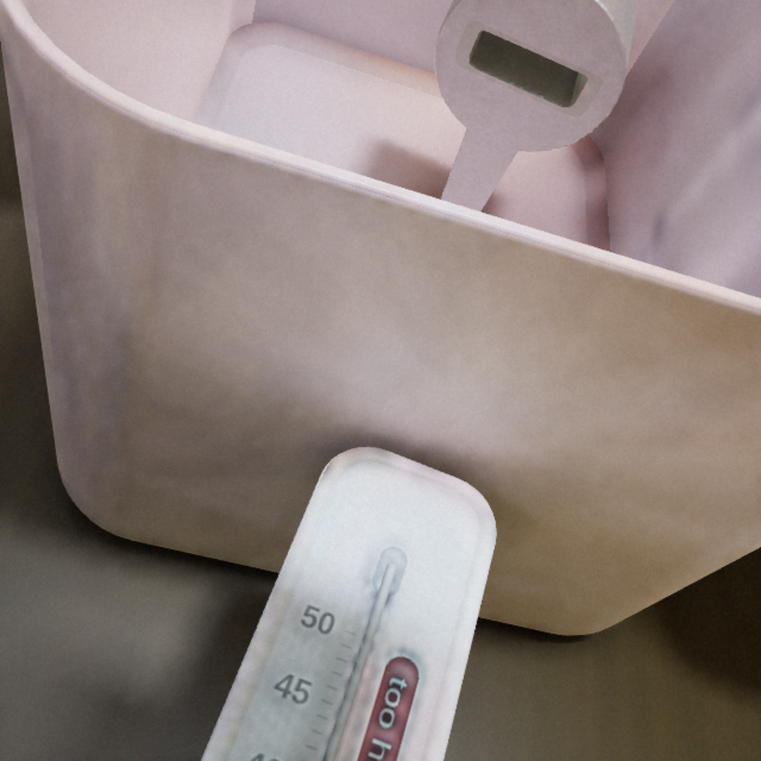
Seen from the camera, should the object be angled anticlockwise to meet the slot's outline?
No
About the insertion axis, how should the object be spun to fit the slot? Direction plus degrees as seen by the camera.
CW 3°
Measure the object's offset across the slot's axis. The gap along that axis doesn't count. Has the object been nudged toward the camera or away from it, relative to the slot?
Away from it
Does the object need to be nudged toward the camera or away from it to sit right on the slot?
Toward it
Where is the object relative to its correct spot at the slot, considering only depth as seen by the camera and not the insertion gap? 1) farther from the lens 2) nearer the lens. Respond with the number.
1
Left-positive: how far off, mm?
-4 mm
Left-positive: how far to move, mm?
4 mm
